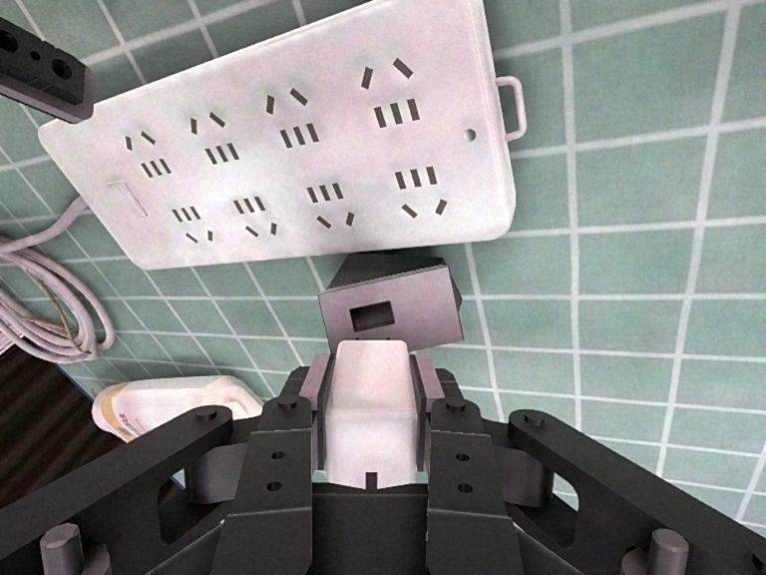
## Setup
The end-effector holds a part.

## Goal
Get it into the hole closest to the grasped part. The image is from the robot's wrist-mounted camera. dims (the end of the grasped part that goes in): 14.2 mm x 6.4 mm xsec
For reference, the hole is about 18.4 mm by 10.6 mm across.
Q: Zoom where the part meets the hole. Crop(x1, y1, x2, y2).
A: crop(320, 280, 460, 420)
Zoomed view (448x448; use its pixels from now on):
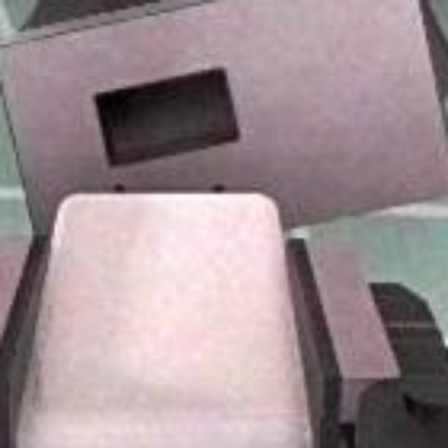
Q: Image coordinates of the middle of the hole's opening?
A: [166, 117]
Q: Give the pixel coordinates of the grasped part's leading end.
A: [168, 206]
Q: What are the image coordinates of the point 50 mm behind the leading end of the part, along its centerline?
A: [166, 420]
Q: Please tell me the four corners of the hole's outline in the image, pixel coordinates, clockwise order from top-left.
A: [92, 94], [224, 66], [241, 141], [109, 169]
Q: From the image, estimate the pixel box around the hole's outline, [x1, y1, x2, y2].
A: [92, 66, 241, 169]
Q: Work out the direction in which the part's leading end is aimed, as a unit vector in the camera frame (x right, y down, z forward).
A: [-0.02, -0.29, 0.96]
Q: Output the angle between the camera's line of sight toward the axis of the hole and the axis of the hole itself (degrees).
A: 7.7 deg
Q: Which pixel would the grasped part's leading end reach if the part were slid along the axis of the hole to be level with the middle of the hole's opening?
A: [170, 191]
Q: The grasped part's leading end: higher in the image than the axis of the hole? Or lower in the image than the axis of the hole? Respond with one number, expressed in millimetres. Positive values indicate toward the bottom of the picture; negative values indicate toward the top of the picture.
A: +10.1
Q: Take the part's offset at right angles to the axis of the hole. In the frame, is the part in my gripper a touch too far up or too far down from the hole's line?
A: down
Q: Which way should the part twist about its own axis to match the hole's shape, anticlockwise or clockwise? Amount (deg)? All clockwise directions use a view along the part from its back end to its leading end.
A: Anticlockwise, 12.5 deg
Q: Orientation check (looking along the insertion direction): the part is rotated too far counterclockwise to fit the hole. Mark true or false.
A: False
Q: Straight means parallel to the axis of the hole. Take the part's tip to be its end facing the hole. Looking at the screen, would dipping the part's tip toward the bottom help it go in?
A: Yes
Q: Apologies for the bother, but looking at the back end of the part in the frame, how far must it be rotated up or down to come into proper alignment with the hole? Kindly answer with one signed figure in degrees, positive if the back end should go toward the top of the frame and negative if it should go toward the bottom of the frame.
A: +13.2°
